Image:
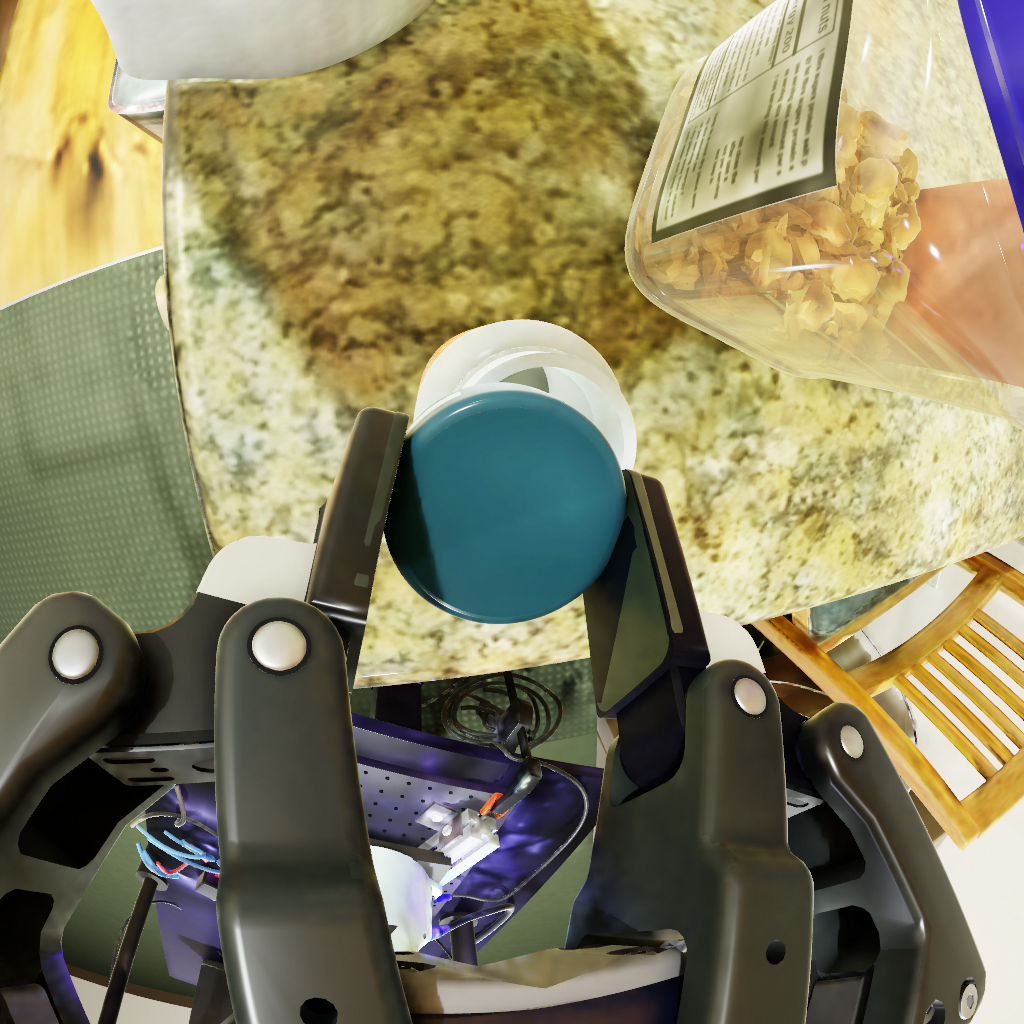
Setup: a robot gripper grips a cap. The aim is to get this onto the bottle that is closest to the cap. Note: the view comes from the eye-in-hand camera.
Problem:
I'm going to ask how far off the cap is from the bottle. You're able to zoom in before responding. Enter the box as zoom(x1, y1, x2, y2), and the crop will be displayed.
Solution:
zoom(180, 200, 720, 740)
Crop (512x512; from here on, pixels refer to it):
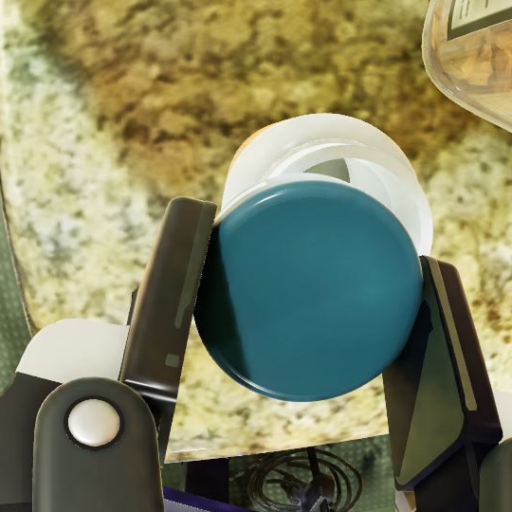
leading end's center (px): (301, 277)
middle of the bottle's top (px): (347, 237)
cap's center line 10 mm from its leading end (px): (308, 294)
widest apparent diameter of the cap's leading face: 206 px
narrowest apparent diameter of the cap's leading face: 194 px
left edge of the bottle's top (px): (253, 240)
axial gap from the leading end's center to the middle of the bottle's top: 5.1 mm
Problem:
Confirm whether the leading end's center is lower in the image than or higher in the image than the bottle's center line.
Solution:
lower
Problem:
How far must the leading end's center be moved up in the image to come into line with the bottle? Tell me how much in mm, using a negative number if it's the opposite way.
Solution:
6.1
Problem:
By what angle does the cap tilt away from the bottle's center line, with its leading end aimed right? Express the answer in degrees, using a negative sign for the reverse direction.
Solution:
0
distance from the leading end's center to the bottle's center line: 11.5 mm
